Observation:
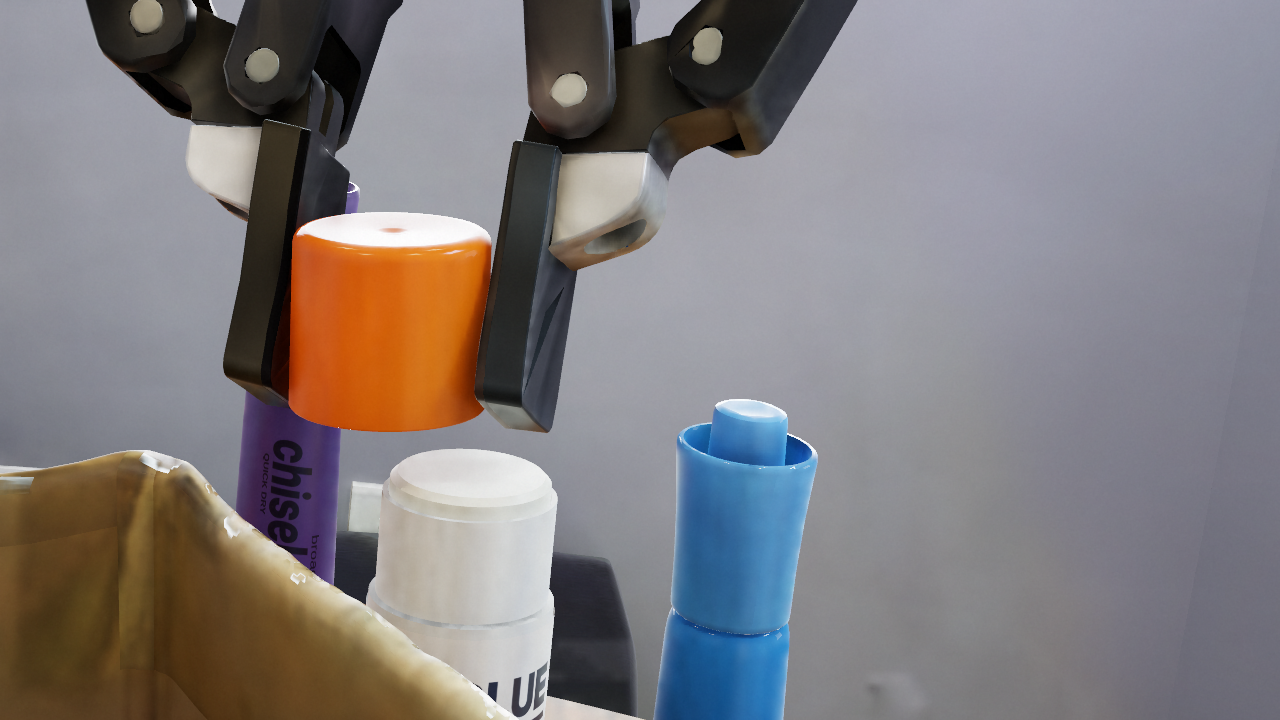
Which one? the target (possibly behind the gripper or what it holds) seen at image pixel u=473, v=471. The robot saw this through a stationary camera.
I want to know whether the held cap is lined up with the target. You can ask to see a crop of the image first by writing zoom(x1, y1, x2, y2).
zoom(0, 0, 630, 630)
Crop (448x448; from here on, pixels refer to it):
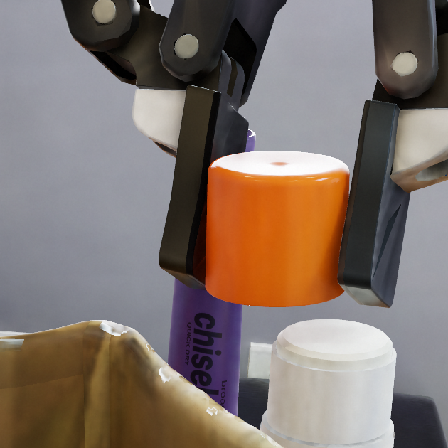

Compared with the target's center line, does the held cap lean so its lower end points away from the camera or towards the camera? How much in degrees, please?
2° towards

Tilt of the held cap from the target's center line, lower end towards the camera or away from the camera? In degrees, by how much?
2° towards

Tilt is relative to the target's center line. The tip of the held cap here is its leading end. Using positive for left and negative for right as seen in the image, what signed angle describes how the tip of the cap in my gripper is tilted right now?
-3°

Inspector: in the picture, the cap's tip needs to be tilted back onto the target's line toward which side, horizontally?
Left

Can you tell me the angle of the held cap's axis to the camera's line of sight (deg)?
74

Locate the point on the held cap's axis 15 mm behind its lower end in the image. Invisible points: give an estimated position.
(276, 214)

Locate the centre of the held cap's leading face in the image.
(275, 288)

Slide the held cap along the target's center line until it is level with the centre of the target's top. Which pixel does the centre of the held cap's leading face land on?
(273, 327)

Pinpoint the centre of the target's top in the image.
(336, 335)

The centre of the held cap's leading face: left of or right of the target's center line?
left

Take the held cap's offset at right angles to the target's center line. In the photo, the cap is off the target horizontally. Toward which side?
The left side

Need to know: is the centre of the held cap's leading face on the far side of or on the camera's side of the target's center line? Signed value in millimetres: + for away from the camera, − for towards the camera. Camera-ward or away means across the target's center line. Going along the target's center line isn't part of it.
2.2

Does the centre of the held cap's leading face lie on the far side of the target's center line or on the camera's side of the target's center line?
far side

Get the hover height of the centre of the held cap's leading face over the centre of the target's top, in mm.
8.2

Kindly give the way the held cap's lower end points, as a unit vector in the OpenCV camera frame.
[-0.03, 0.97, 0.25]
